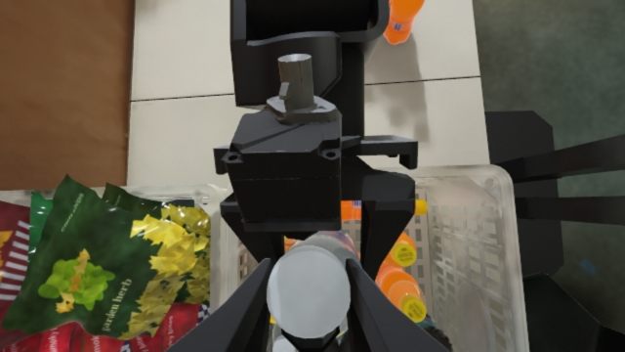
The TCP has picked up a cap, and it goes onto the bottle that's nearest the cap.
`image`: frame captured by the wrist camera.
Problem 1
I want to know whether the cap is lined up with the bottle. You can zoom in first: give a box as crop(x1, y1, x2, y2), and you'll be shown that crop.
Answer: crop(200, 102, 450, 352)
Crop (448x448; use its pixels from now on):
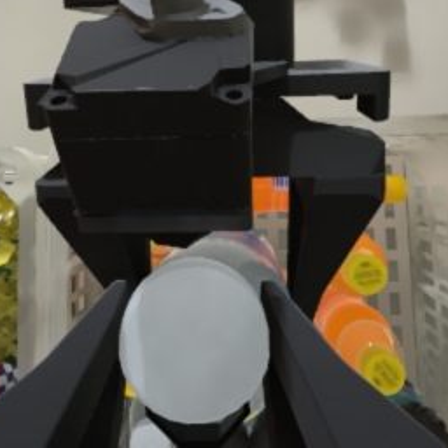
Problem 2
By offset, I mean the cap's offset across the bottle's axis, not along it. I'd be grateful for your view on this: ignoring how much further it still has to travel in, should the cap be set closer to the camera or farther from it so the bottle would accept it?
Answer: farther
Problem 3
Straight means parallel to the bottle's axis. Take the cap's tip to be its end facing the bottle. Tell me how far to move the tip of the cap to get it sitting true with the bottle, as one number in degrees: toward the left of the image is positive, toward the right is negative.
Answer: -5°
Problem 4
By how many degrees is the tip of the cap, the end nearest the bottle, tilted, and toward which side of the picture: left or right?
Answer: 5° to the left
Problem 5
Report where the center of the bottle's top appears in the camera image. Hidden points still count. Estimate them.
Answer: (195, 392)
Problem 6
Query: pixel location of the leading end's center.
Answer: (194, 326)
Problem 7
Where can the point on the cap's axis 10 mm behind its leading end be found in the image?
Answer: (194, 342)
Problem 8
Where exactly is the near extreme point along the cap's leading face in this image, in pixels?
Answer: (213, 258)
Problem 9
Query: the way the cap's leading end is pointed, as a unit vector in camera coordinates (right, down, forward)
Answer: [-0.01, 0.09, 1.00]
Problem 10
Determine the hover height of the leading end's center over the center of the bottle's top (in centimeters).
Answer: 0.39 cm
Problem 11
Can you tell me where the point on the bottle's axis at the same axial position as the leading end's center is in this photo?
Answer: (194, 399)
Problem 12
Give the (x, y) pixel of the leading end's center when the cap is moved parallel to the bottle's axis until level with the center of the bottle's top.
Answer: (196, 321)
